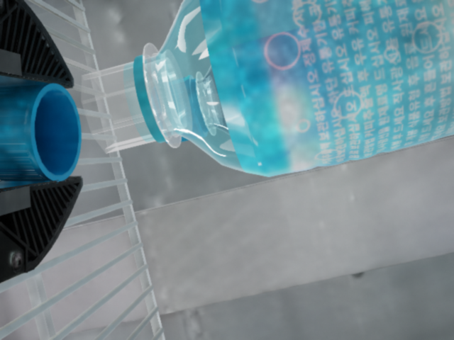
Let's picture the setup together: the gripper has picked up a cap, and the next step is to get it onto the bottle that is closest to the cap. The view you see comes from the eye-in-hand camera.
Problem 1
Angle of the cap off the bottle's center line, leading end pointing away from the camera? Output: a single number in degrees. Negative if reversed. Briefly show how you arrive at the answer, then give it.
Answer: Leading end at (58, 132)
20 mm back along its center line: (2, 134)
If it were straight, that would be at (1, 147)
The difference has a component of 3.4 px away from the camera
At about 1.55 px/mm, that's 3.4 / 1.55 = 2.2 mm
Its tail end leans asin(2.2 / 20) = 6° that way, so its leading end points towards the camera
Final answer: -6
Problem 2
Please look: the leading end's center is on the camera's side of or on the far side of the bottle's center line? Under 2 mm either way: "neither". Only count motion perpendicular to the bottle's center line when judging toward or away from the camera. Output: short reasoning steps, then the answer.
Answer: Leading end at (58, 132), bottle at (98, 113)
Gap along the axis ≈ 16.2 mm
Pushed straight on, it lands at (105, 120)
Its miss has a component of 4.7 px away from the camera
Scale that way ≈ 1.02 px/mm
Offset = 4.7 / 1.02 = 4.6 mm
Final answer: far side
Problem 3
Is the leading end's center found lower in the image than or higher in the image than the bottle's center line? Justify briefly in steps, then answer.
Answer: Leading end at (58, 132), bottle at (98, 113)
Gap along the axis ≈ 16.2 mm
Pushed straight on, it lands at (105, 120)
Its miss has a component of 8.8 px down in the image
Scale that way ≈ 3.23 px/mm
Offset = 8.8 / 3.23 = 2.7 mm
Final answer: lower
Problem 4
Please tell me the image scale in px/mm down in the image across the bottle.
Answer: 3.3
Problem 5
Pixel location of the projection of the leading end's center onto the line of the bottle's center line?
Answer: (50, 126)
